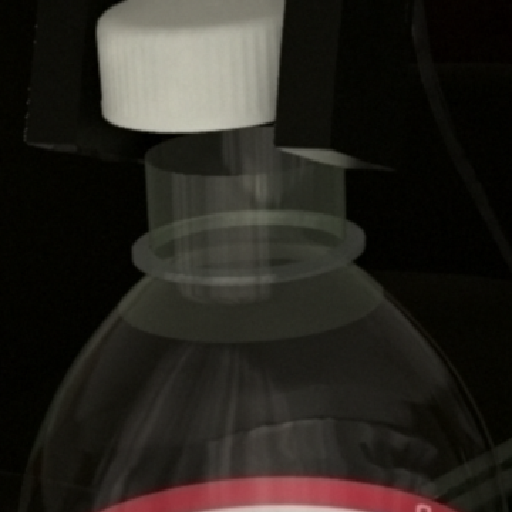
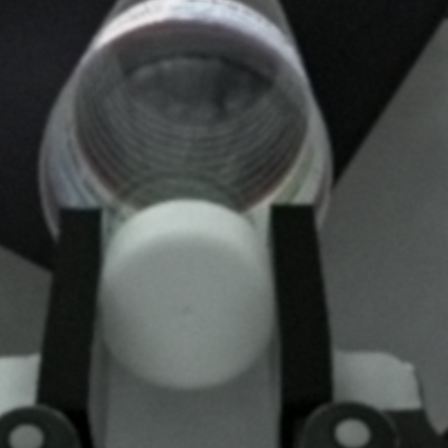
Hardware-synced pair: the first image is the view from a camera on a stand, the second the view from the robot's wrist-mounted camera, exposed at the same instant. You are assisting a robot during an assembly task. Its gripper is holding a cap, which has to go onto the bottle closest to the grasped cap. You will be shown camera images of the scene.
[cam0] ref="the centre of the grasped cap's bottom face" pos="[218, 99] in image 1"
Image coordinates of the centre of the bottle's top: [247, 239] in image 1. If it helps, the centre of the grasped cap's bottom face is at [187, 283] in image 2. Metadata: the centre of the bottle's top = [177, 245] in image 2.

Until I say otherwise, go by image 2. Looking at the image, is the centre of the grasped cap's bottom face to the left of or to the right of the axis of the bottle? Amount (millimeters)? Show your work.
Leading end at [187, 283], bottle at [177, 245]
Gap along the axis ≈ 17.4 mm
Pushed straight on, it lands at [190, 237]
Its miss has a component of 11.8 px right
Scale that way ≈ 5.7 px/mm
Offset = 11.8 / 5.7 = 2.1 mm
=> 2.1 mm right

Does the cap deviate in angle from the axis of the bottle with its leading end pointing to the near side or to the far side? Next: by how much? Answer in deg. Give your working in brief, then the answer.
Leading end at [187, 283]
10 mm back along its center line: [187, 311]
If it were straight, that would be at [186, 313]
The difference has a component of 2.1 px to the near side
At about 5.93 px/mm, that's 2.1 / 5.93 = 0.4 mm
Its back end leans asin(0.4 / 10) = 2° that way, so its leading end points to the far side
=> 2° to the far side

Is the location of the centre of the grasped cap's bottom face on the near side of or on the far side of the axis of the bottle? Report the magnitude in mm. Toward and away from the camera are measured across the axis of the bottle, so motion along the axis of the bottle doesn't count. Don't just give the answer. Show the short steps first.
Image 2: leading end at [187, 283], bottle at [177, 245]
Image 1: leading end at [218, 99], bottle at [247, 239]
Let g be the gap along the axis, d the offset away from image 2's camera, and s the offset to the right in image 2
s ≈ 2.1 mm
In image 2 it looks 5.7 mm out along the axis: 0.42 g + 0.91 d - 0.01 s = 5.7
In image 1 it looks 16.6 mm out along the axis: 0.96 g + 0.24 d + 0.15 s = 16.6
Solving: g = 17.4 mm, d = -1.7 mm
=> 1.7 mm to the near side

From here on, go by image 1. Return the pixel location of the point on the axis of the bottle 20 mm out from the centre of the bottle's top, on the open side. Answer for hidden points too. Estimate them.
[239, 75]

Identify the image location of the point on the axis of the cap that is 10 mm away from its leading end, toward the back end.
[211, 14]

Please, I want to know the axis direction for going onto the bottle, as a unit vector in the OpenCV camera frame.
[0.09, 0.90, 0.42]

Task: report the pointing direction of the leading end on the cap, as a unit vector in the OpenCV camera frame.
[0.12, 0.89, 0.44]

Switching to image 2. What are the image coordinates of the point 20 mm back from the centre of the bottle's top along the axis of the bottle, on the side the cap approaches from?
[173, 299]

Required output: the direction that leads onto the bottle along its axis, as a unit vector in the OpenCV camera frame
[-0.09, -0.33, 0.94]

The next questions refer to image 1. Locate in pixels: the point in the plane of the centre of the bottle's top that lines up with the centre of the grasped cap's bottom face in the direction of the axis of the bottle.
[226, 241]

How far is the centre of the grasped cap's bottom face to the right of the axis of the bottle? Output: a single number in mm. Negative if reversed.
-2.7

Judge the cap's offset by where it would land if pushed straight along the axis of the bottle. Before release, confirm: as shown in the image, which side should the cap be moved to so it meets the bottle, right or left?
Right
